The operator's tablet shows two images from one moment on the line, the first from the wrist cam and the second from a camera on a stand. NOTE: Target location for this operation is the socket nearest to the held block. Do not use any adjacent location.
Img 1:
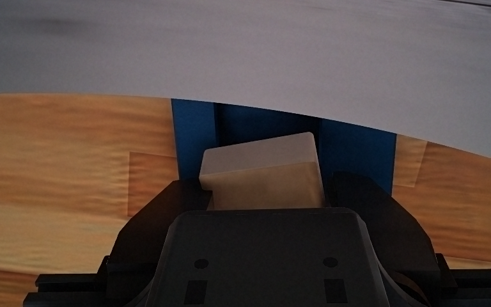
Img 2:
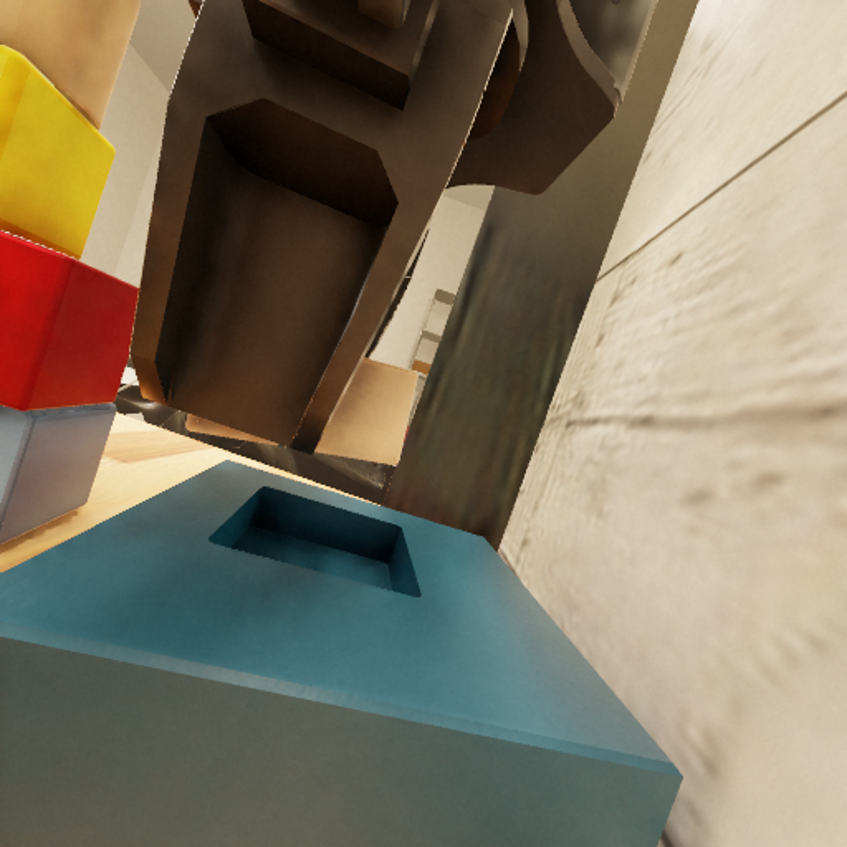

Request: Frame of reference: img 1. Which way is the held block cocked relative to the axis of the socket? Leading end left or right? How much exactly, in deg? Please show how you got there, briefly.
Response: Leading end at [268, 184]
10 mm back along its center line: [267, 206]
If it were straight, that would be at [268, 202]
The difference has a component of 0.4 px left
At about 3.82 px/mm, that's 0.4 / 3.82 = 0.1 mm
Its back end leans asin(0.1 / 10) = 1° that way, so its leading end points right
Final answer: 1° right
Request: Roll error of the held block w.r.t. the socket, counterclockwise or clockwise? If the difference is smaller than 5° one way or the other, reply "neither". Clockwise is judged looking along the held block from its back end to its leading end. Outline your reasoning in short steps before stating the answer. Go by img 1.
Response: Across its leading end, its midline runs from [216, 192] to [321, 175]
Matched to the socket, that would run from [215, 185] to [321, 183]
So it's rolled about 10° counterclockwise
Final answer: Counterclockwise
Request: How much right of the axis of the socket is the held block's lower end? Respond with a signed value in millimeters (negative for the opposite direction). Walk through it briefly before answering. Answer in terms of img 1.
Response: Leading end at [268, 184], socket at [268, 129]
Gap along the axis ≈ 14.7 mm
Pushed straight in, it lands at [267, 161]
Its miss has a component of 0.8 px left
Scale that way ≈ 3.34 px/mm
Offset = 0.8 / 3.34 = 0.2 mm
Final answer: -0.2
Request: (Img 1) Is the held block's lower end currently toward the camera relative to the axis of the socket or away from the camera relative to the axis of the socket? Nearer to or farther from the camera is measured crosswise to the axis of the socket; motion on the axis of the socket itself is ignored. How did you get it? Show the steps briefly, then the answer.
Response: Img 1: leading end at [268, 184], socket at [268, 129]
Img 2: leading end at [298, 436], socket at [328, 531]
Let g be the gap along the axis, d the offset away from img 1's camera, and s the offset to the right in img 1
s ≈ -0.2 mm
In img 1 it looks 15.2 mm out along the axis: 0.38 g + 0.93 d = 15.2
In img 2 it looks 13.8 mm out along the axis: 0.94 g - 0.01 d - 0.34 s = 13.8
Solving: g = 14.7 mm, d = 10.3 mm
Final answer: Away
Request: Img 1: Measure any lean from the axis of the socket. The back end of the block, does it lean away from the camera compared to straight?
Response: Yes
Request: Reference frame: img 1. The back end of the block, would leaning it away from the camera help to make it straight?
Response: No
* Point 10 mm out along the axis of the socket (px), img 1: [268, 143]
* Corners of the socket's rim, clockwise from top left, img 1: [211, 79], [323, 76], [321, 175], [218, 177]
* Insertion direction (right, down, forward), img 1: [0.03, -0.42, 0.91]
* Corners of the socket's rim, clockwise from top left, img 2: [204, 541], [263, 485], [401, 526], [422, 599]
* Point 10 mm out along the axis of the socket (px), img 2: [346, 479]
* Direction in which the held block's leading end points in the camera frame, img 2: [-0.22, 0.98, 0.03]
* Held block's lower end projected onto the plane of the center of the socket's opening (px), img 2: [271, 514]
